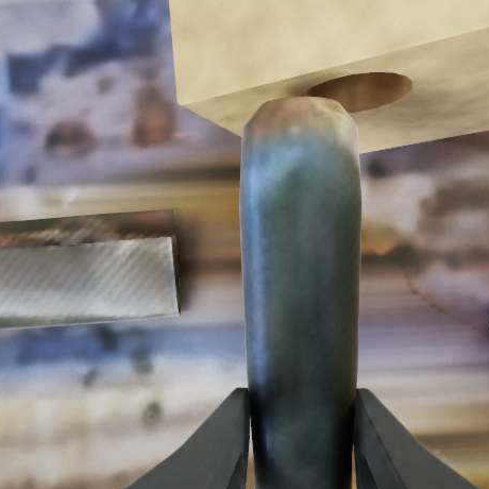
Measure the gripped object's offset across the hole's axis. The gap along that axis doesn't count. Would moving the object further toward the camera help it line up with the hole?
No
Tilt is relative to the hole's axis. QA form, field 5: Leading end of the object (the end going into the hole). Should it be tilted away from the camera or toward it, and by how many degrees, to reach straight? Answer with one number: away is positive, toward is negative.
5°
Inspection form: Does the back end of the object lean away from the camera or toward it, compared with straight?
The back end leans 5° away from the camera.
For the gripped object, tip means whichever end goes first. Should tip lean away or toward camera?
away
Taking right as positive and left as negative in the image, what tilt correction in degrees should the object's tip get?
-5°
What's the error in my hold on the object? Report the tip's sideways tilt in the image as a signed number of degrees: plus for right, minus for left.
5°
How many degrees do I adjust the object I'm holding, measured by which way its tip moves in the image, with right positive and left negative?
-5°
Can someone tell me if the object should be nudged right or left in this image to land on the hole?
It should be nudged right.
